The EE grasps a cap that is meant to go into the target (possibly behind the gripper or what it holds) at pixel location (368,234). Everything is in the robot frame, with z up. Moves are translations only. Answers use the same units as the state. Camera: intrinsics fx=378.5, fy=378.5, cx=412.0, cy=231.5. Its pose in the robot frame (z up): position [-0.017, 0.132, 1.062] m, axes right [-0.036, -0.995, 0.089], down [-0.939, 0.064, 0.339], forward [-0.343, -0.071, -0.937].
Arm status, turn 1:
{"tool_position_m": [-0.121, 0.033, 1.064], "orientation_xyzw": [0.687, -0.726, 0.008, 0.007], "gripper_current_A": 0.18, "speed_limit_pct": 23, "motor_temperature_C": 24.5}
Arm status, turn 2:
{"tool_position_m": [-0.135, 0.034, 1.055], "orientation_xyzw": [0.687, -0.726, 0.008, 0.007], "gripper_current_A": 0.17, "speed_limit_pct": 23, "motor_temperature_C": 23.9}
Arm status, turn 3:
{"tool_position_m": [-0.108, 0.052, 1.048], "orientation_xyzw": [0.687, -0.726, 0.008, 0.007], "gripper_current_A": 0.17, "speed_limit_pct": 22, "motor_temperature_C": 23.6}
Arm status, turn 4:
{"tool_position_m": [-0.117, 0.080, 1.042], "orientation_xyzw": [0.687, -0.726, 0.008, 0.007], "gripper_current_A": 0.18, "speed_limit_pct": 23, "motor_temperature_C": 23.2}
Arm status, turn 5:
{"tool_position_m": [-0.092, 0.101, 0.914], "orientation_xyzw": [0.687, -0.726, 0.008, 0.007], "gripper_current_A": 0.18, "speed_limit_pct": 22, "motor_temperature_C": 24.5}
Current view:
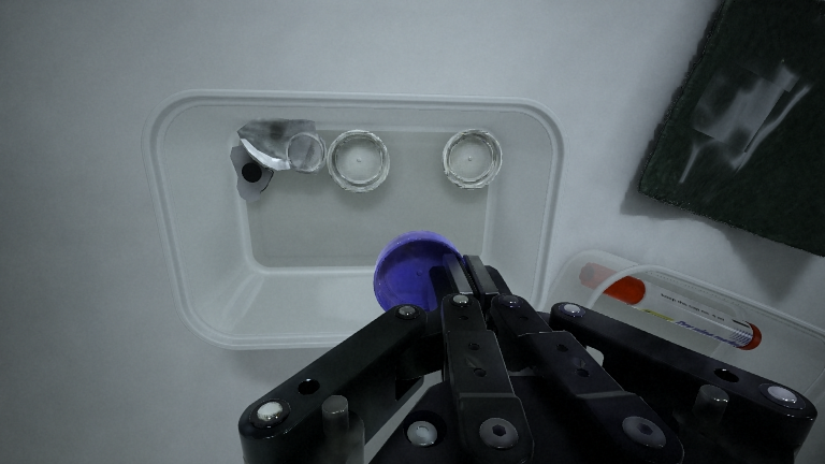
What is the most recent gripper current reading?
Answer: 0.18 A
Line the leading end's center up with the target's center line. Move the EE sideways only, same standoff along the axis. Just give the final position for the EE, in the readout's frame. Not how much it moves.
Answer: [-0.075, 0.122, 0.914]
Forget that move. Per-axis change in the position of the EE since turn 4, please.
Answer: [0.025, 0.021, -0.128]
